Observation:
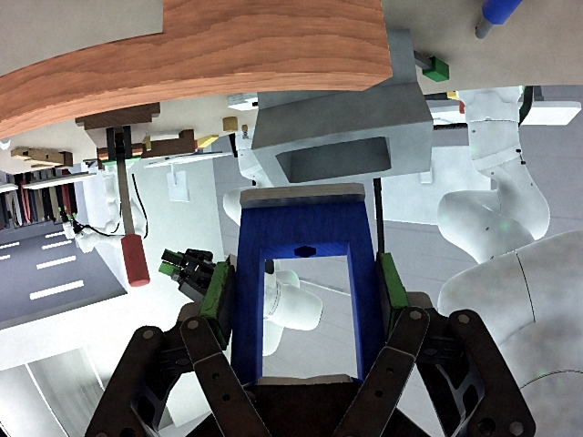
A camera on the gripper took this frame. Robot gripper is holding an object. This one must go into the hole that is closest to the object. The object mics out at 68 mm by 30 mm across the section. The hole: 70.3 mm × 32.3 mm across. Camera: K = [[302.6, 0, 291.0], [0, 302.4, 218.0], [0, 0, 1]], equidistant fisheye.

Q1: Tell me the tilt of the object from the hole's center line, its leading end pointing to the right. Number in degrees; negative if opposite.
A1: -4
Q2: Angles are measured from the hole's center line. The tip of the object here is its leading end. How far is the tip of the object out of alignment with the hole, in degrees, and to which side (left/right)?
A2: 4 degrees, left
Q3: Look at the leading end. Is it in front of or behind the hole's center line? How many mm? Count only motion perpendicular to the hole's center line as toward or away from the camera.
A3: 1.4 mm behind
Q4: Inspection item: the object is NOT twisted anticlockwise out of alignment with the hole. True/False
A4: True
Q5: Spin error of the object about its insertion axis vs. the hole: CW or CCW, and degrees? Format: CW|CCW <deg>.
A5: CW 13
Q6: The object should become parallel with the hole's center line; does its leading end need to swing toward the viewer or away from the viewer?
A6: toward
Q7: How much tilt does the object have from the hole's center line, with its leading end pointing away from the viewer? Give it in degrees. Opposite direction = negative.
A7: 3
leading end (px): (303, 201)
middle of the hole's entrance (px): (335, 161)
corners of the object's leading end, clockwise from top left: (239, 189), (363, 181), (358, 213), (250, 219)
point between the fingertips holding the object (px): (305, 265)
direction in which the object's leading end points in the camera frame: [-0.01, -0.83, 0.56]
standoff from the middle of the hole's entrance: 29.6 mm
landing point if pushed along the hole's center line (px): (304, 163)
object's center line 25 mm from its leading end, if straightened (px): (301, 240)
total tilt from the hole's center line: 5°
